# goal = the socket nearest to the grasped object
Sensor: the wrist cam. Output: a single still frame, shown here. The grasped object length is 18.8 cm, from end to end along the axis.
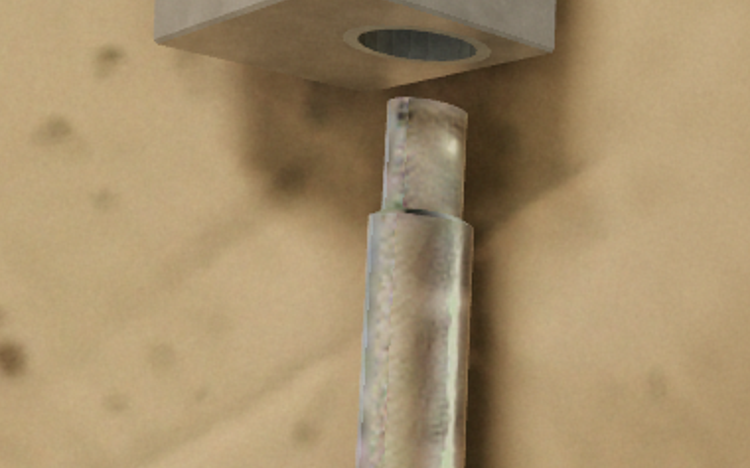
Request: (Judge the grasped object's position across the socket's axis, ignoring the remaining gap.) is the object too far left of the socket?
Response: no
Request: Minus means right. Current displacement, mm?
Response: -1.6 mm
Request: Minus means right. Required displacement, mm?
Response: 1.6 mm
